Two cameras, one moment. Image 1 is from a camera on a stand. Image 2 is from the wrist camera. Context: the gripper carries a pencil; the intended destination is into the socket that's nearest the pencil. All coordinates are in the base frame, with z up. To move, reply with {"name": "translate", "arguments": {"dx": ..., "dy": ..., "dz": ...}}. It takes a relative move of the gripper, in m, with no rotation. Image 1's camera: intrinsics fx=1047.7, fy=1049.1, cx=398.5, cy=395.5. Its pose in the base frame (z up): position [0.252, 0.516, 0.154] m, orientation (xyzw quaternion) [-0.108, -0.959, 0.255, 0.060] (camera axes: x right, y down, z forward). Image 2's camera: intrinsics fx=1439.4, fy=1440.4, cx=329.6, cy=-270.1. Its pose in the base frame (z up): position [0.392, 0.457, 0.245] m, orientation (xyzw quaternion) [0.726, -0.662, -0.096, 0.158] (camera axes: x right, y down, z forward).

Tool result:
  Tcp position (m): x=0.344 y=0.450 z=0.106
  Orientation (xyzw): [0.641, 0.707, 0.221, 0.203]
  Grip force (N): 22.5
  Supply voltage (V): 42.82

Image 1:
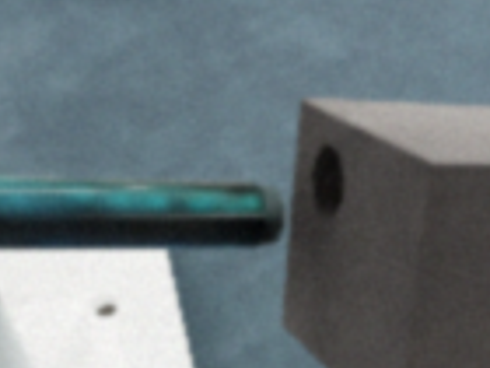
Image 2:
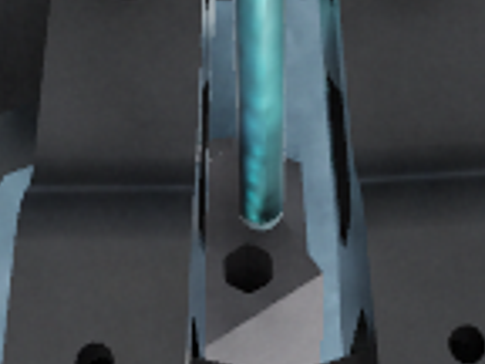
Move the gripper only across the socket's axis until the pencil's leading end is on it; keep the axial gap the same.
{"name": "translate", "arguments": {"dx": -0.002, "dy": 0.002, "dz": 0.007}}
